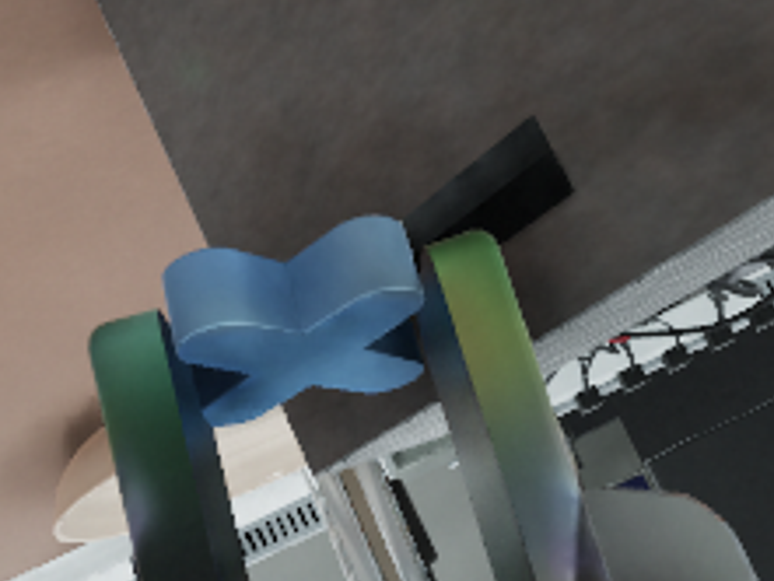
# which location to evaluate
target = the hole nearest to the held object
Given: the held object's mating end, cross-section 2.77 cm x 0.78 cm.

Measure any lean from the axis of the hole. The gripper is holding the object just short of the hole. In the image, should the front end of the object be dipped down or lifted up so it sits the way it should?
up
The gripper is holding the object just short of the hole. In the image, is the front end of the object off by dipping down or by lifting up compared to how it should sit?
down
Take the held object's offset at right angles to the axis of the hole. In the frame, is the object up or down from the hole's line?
It's down from the line in the frame.
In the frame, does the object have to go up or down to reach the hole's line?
It has to go up in the frame.
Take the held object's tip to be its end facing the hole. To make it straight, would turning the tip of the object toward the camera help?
No
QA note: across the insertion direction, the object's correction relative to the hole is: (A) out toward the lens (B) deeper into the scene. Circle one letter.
A
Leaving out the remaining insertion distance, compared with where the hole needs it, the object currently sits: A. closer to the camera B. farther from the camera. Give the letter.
B
